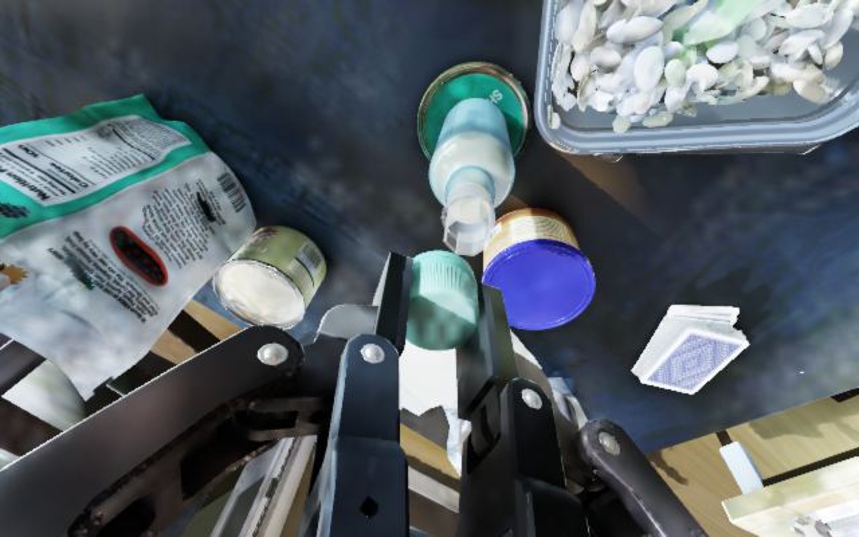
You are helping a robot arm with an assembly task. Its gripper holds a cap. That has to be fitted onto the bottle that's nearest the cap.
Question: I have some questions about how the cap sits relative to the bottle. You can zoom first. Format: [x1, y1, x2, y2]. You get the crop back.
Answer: [340, 140, 560, 360]
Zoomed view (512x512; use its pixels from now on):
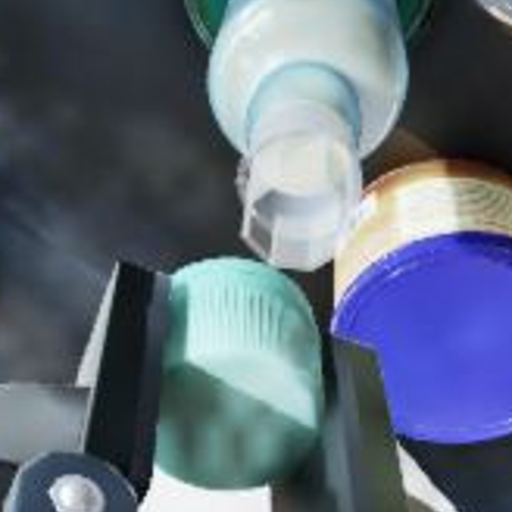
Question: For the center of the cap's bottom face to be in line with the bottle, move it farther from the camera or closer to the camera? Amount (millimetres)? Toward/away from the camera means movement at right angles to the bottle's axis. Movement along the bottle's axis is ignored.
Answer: 1.8 mm farther
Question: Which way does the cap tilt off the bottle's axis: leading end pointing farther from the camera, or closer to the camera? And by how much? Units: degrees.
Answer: 1° farther
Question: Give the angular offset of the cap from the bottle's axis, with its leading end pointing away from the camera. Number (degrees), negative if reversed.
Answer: 1
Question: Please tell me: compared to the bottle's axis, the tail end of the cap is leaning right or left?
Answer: right
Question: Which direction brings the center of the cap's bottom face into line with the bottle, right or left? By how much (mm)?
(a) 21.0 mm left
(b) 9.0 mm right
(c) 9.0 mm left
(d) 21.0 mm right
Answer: b
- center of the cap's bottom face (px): (228, 328)
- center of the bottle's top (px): (296, 224)
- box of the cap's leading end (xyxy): [144, 257, 314, 392]
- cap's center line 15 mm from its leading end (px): (227, 397)
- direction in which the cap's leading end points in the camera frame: [0.03, -0.58, 0.81]
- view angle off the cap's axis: 37°
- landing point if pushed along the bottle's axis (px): (247, 210)
